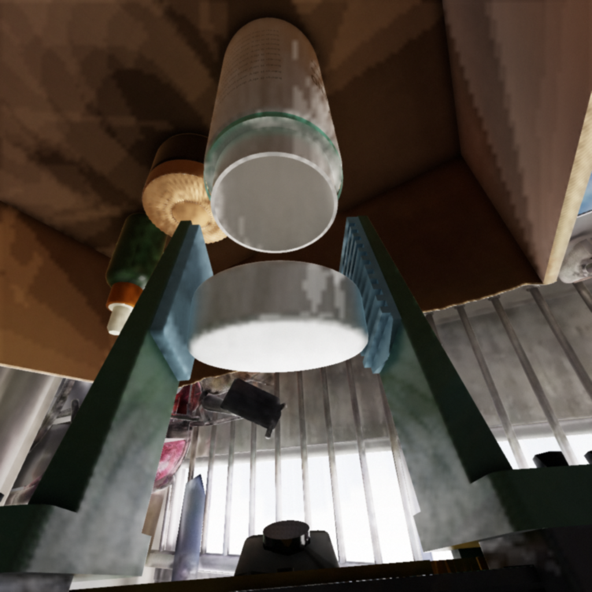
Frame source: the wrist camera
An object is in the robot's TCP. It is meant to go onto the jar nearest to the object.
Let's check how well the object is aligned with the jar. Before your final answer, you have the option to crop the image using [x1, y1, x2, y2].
[150, 120, 460, 430]
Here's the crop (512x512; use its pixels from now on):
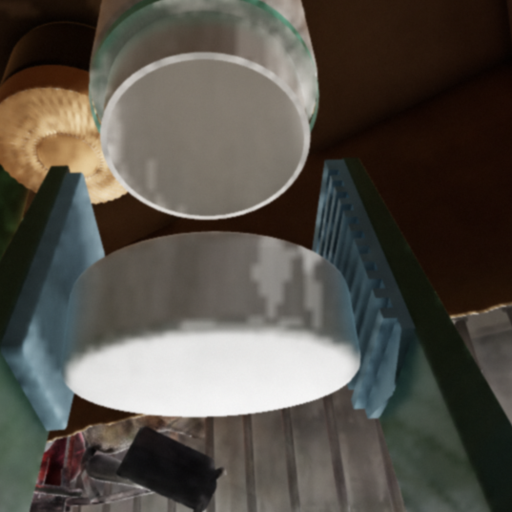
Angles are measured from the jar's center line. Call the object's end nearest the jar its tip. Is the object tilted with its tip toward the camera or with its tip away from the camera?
It's tilted 4.5° with its tip toward the camera.
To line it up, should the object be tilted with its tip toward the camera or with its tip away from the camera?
Tilt it 4.5° with its tip away from the camera.
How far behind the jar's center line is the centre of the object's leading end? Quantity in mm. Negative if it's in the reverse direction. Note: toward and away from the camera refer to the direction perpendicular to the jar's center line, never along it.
9
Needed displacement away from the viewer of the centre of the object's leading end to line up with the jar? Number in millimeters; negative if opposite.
-9
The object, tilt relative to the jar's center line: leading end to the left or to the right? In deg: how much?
0.1° left
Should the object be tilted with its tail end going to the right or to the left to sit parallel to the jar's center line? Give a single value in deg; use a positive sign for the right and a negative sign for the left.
-0.1
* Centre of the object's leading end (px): [212, 304]
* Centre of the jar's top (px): [207, 151]
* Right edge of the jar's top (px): [309, 150]
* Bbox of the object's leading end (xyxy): [70, 226, 346, 351]
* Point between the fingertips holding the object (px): [209, 212]
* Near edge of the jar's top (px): [204, 51]
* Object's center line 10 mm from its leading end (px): [213, 355]
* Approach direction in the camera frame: [-0.06, -0.85, 0.53]
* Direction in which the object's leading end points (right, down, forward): [-0.05, -0.89, 0.46]
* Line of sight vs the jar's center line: 41.4°
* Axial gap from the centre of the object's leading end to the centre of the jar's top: 32 mm
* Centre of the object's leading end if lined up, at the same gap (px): [210, 278]
